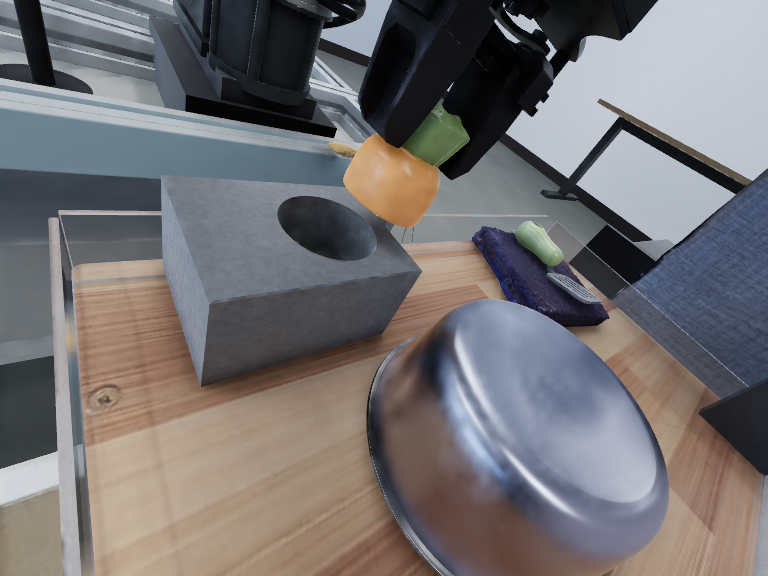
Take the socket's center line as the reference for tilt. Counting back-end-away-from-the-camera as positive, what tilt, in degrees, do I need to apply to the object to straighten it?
-7 degrees
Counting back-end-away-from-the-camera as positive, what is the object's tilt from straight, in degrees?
7 degrees
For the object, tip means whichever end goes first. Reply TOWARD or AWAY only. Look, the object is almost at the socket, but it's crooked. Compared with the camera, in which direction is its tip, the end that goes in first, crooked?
TOWARD
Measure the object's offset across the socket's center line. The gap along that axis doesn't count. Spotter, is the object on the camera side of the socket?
No
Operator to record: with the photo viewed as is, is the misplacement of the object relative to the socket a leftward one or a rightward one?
Rightward
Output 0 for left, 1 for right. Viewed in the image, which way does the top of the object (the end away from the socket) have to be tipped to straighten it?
0
